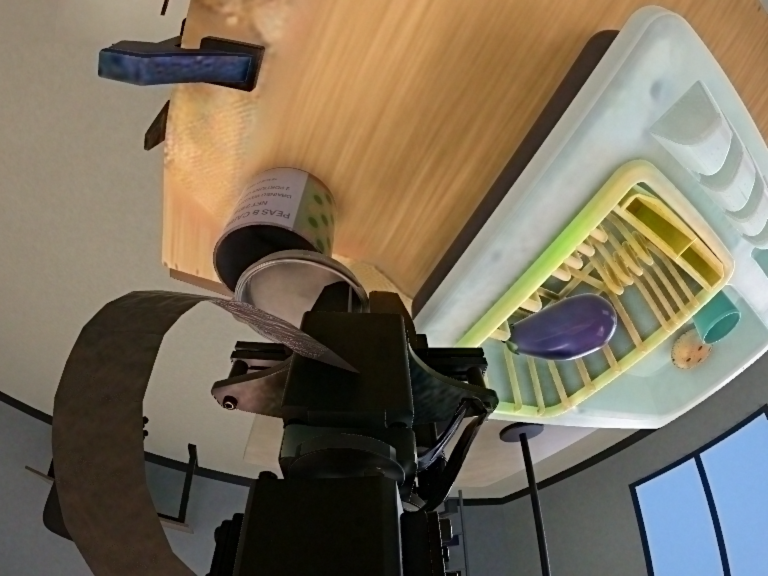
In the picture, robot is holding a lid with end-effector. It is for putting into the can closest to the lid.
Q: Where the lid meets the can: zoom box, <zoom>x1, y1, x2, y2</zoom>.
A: <zoom>160, 110, 490, 440</zoom>
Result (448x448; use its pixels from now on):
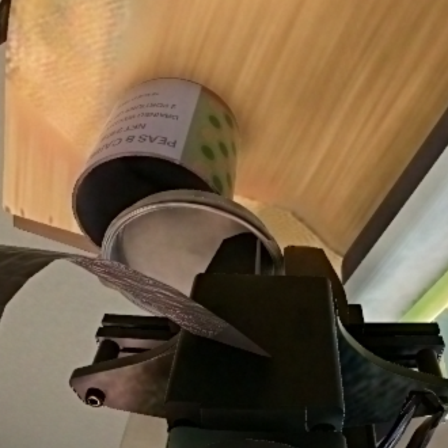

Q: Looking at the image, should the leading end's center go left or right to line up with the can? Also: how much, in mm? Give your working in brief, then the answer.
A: Leading end at (194, 252), can at (149, 218)
Gap along the axis ≈ 15.0 mm
Pushed straight in, it lands at (199, 223)
Its miss has a component of 50.6 px right
Scale that way ≈ 2.6 px/mm
Offset = 50.6 / 2.6 = 19.5 mm
Answer: Left, 19.5 mm

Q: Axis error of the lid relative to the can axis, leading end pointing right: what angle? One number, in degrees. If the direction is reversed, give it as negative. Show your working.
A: Leading end at (194, 252)
10 mm back along its center line: (190, 273)
If it were straight, that would be at (191, 273)
The difference has a component of 0.2 px left
At about 2.87 px/mm, that's 0.2 / 2.87 = 0.1 mm
Its rear end leans asin(0.1 / 10) = 1° that way, so its leading end points right
Answer: 1
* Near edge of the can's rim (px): (160, 158)
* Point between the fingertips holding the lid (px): (271, 261)
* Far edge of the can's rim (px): (140, 267)
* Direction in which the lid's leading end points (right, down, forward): [-0.02, -0.70, 0.71]
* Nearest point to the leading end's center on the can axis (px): (141, 247)
